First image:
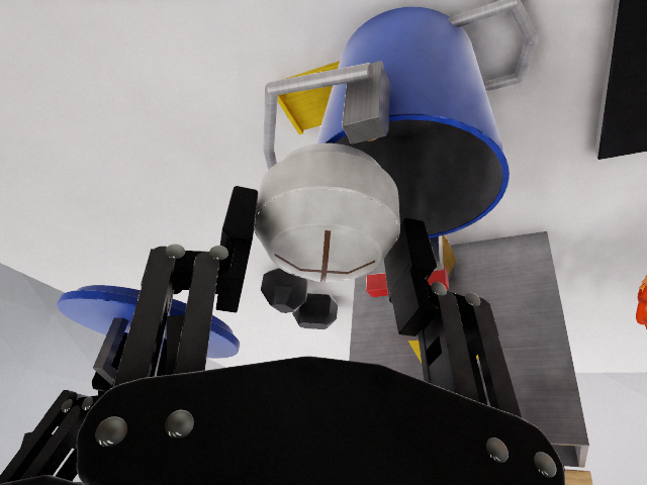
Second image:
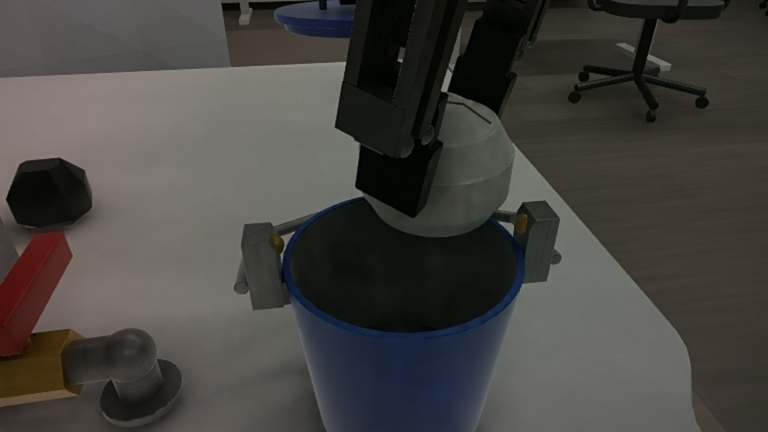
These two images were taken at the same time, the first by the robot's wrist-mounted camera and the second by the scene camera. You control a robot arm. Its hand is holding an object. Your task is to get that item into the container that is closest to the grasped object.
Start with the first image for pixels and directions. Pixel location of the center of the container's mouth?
(403, 189)
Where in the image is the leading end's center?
(329, 181)
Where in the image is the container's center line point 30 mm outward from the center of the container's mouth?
(403, 268)
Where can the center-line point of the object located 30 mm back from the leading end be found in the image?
(324, 259)
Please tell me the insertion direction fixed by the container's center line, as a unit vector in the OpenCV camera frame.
[0.10, -0.86, 0.51]
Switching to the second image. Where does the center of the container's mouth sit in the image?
(402, 251)
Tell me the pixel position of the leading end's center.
(432, 203)
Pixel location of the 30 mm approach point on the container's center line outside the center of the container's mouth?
(404, 152)
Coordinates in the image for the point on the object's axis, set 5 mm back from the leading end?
(433, 189)
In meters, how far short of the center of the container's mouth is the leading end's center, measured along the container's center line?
0.0014 m
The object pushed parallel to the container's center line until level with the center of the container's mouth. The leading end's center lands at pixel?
(432, 207)
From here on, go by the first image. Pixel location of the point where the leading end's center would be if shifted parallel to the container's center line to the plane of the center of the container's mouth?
(329, 177)
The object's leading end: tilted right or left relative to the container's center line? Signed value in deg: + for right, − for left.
-3.2
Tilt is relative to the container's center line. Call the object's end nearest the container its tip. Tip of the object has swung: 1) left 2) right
1
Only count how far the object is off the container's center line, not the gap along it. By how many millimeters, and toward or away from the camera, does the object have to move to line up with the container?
4.3 mm away from the camera.
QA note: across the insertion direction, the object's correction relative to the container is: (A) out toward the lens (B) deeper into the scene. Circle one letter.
B
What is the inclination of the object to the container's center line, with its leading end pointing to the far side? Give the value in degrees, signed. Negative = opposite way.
0.7
